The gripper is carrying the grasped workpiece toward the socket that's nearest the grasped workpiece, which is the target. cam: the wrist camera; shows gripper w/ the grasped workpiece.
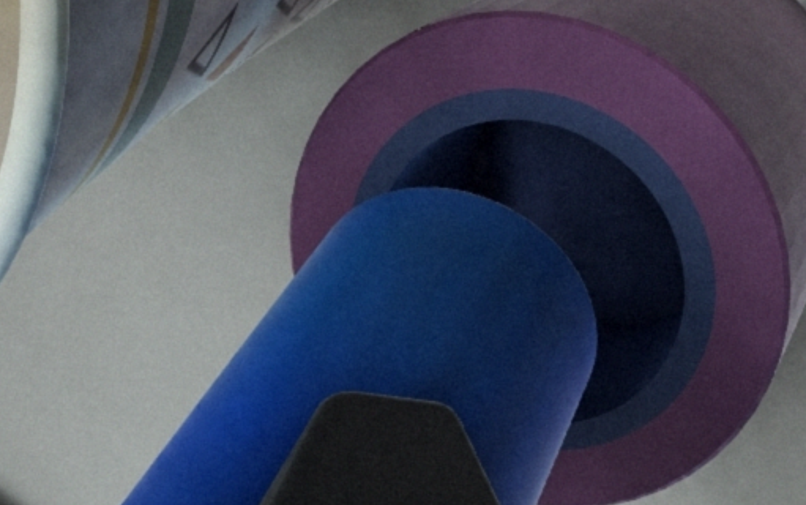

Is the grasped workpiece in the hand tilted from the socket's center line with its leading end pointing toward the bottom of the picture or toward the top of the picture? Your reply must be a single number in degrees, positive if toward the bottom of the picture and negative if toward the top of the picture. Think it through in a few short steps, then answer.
Leading end at x=452, y=317
10 mm back along its center line: x=421, y=372
If it were straight, that would be at x=414, y=355
The difference has a component of 16.9 px toward the bottom of the picture
At about 9.62 px/mm, that's 16.9 / 9.62 = 1.8 mm
Its rear end leans asin(1.8 / 10) = 10° that way, so its leading end points toward the top of the picture
=> -10

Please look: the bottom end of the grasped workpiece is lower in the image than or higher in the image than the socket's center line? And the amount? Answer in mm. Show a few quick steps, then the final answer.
Leading end at x=452, y=317, socket at x=524, y=277
Gap along the axis ≈ 17.2 mm
Pushed straight in, it lands at x=508, y=261
Its miss has a component of 14.5 px toward the top of the picture
Scale that way ≈ 8.49 px/mm
Offset = 14.5 / 8.49 = 1.7 mm
=> 1.7 mm higher

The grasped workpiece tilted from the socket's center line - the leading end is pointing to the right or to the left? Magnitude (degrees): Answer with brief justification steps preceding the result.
Leading end at x=452, y=317
10 mm back along its center line: x=421, y=372
If it were straight, that would be at x=414, y=355
The difference has a component of 6.0 px to the right
At about 9.88 px/mm, that's 6.0 / 9.88 = 0.6 mm
Its rear end leans asin(0.6 / 10) = 3° that way, so its leading end points to the left
=> 3° left

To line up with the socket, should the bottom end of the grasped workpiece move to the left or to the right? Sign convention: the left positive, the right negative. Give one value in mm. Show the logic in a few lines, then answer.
Leading end at x=452, y=317, socket at x=524, y=277
Gap along the axis ≈ 17.2 mm
Pushed straight in, it lands at x=508, y=261
Its miss has a component of 16.0 px to the left
Scale that way ≈ 8.64 px/mm
Offset = 16.0 / 8.64 = 1.9 mm
=> -1.9
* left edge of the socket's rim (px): x=374, y=258
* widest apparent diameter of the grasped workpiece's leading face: 298 px
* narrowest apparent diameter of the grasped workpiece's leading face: 235 px
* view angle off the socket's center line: 28°
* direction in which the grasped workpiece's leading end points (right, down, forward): [0.27, -0.55, 0.79]
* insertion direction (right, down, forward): [0.34, -0.38, 0.86]
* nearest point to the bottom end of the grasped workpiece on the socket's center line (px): x=470, y=335
